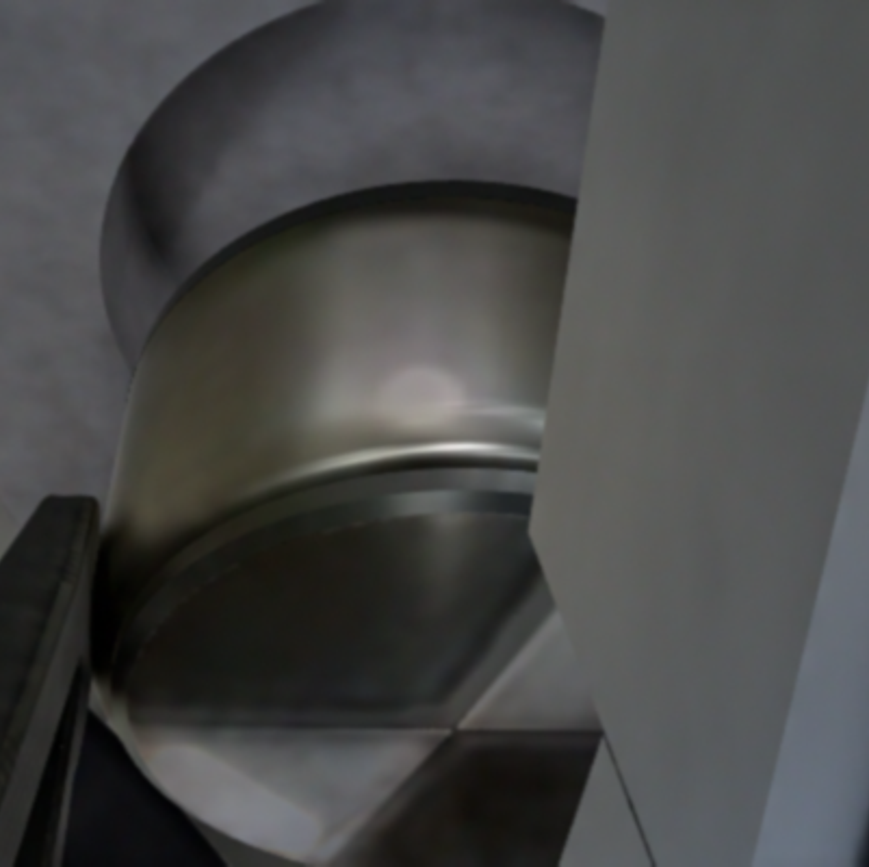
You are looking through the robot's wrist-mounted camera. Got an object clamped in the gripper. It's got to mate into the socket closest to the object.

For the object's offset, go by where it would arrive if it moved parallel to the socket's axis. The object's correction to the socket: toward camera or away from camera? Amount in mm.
Toward camera, 16.5 mm.
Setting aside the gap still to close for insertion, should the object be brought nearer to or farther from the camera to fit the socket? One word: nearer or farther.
nearer
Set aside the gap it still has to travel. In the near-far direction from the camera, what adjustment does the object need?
Move it nearer the camera.
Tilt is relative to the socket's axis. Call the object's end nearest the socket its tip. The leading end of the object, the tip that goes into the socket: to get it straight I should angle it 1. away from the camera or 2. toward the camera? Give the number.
1
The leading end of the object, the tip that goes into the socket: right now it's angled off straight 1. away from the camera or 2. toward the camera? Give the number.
2
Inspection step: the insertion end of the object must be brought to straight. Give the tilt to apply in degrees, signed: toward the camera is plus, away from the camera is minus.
-2.1°
